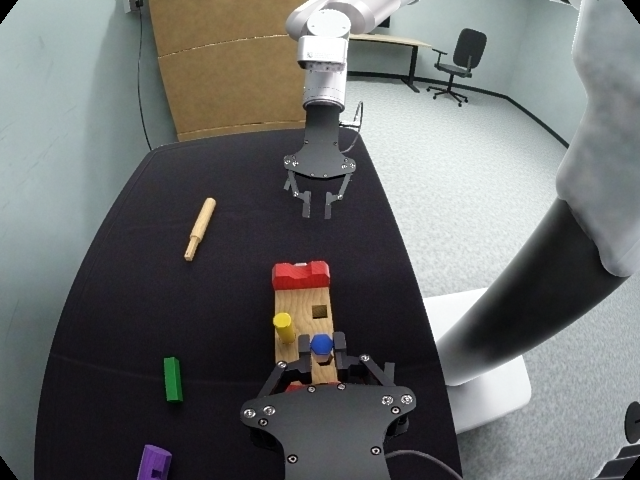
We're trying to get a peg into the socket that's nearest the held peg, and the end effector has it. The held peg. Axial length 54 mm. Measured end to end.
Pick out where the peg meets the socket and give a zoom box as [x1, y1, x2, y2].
[270, 310, 370, 410]
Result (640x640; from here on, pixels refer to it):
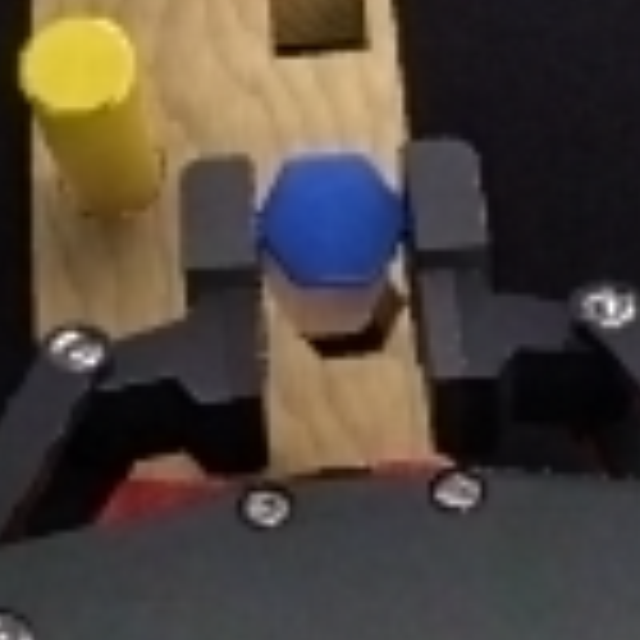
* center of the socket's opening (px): [346, 307]
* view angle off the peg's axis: 7 deg

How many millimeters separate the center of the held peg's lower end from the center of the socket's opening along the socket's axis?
Hard to tell from this far: about 13 to 40 mm. A closer look would settle it.
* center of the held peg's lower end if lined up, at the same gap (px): [348, 269]
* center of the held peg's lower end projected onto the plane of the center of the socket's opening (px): [326, 319]

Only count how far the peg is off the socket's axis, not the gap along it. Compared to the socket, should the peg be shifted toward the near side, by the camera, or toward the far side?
Toward the far side, 2.0 mm.

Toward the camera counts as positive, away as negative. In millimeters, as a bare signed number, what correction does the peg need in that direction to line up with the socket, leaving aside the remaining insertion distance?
-2.0

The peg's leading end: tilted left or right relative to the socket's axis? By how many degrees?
1 deg left

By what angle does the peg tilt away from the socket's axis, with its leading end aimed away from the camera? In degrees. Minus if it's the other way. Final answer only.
+9

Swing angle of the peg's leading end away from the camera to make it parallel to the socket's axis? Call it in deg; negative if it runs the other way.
-9
